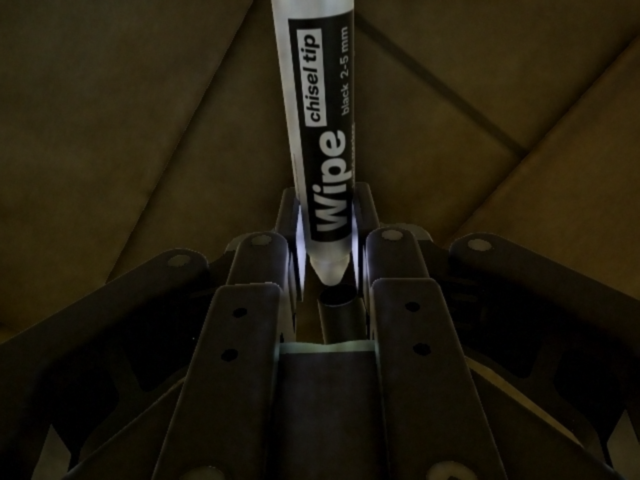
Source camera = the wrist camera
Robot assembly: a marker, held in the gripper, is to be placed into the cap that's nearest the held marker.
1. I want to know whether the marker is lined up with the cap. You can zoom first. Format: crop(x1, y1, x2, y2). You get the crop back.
crop(270, 150, 430, 310)
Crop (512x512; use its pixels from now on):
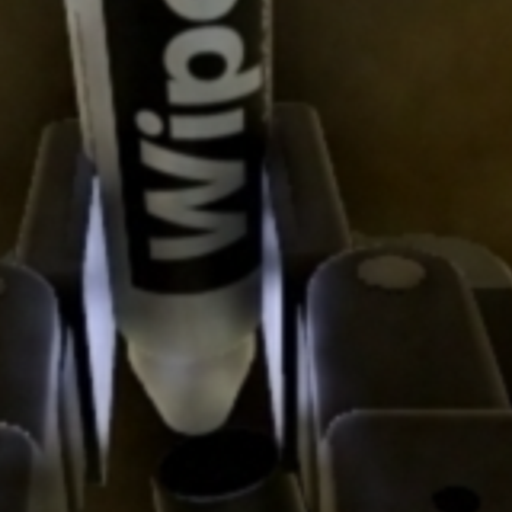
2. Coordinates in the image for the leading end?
x=195, y=409
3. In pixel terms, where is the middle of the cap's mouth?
x=218, y=462
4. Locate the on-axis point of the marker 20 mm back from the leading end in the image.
x=187, y=283
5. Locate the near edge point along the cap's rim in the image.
x=226, y=495
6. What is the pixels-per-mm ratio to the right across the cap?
8.4
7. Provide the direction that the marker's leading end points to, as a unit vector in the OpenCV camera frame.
[0.06, 0.75, 0.65]
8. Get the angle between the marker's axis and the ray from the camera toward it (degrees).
43
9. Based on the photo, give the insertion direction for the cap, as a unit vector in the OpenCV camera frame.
[0.21, 0.90, 0.38]
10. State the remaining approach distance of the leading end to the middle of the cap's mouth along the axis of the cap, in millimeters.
5.0 mm
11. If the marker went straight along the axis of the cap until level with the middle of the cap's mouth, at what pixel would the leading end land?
x=203, y=445
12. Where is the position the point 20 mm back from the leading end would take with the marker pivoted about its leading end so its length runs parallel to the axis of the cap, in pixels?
x=160, y=258
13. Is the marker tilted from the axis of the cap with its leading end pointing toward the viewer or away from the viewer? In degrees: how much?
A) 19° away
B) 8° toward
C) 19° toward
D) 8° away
A
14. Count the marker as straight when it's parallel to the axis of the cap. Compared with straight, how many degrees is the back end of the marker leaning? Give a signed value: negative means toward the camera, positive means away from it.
-19°
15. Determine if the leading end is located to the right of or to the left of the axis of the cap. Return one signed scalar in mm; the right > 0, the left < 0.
-1.3
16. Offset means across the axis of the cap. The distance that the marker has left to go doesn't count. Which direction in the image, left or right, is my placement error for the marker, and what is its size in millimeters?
Left, 1.3 mm
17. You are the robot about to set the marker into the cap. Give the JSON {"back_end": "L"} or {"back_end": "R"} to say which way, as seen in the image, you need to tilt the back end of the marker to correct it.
{"back_end": "L"}
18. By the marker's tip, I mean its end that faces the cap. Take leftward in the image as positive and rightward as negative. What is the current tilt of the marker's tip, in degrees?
6°
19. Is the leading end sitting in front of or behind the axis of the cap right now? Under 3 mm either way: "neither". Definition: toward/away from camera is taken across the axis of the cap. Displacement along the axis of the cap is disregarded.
behind
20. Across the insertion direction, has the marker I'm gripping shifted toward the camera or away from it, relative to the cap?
It has shifted away from the camera.
